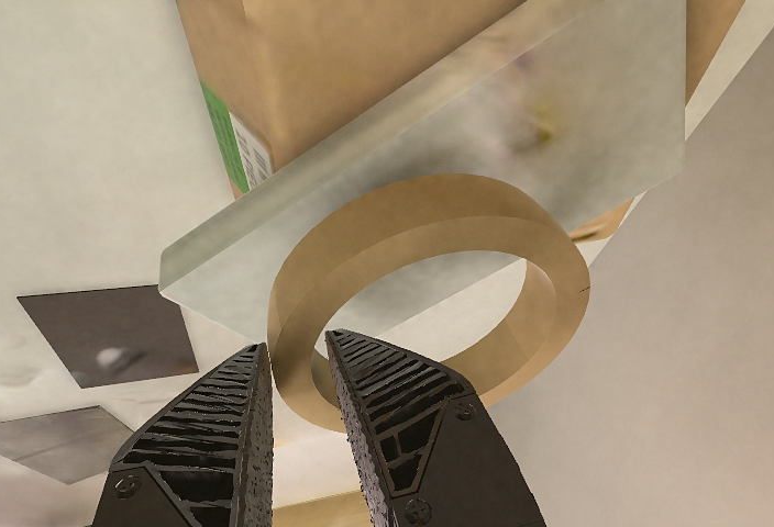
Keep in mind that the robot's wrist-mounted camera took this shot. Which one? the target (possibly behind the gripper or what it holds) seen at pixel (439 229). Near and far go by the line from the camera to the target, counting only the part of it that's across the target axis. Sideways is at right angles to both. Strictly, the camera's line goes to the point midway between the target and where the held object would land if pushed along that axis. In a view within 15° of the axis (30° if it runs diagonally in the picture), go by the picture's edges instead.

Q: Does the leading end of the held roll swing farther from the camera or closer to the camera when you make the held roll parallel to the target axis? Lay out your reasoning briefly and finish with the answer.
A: If it were straight, the held roll would be seen about 57° from end-on
It's seen about 50° from end-on
Its back end leans 57 - 50 = 7° closer to the camera, so its leading end points farther from the camera
Answer: closer
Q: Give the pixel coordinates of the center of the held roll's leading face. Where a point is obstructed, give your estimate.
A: (417, 301)
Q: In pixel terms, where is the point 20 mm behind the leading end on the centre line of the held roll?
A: (437, 349)
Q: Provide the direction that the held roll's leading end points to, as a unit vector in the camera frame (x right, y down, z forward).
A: [-0.23, -0.65, 0.72]
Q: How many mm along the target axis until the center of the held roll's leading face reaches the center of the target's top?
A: 25.6 mm
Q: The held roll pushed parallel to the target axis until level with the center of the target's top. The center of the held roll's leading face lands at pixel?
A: (396, 246)
